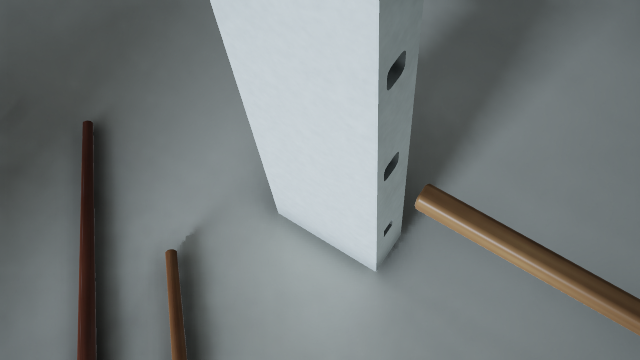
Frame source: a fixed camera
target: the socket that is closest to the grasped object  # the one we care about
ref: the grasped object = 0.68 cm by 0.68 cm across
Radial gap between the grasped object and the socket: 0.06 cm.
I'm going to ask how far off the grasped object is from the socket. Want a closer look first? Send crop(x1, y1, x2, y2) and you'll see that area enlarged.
crop(320, 120, 490, 290)
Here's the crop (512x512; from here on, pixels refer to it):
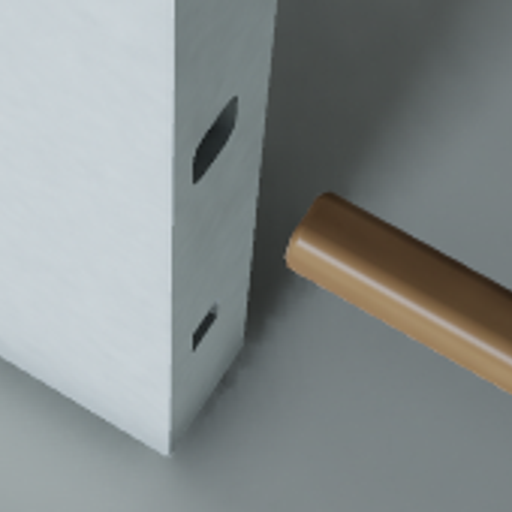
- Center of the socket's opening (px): (215, 140)
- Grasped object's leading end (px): (302, 225)
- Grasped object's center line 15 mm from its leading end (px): (452, 309)
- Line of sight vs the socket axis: 76.3°
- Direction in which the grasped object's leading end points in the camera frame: [-0.84, -0.49, 0.25]
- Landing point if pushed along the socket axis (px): (190, 165)
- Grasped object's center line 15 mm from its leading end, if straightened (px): (453, 307)
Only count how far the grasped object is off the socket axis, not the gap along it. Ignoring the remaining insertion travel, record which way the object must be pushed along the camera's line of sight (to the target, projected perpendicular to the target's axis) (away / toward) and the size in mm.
Away, 3.6 mm
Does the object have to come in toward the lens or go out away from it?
out
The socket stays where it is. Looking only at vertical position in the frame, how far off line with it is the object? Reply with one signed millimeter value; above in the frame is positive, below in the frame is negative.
-3.1 mm
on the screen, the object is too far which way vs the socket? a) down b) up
a
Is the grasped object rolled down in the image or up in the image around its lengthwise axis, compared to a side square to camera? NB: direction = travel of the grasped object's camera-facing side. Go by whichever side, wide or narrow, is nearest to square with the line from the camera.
Up
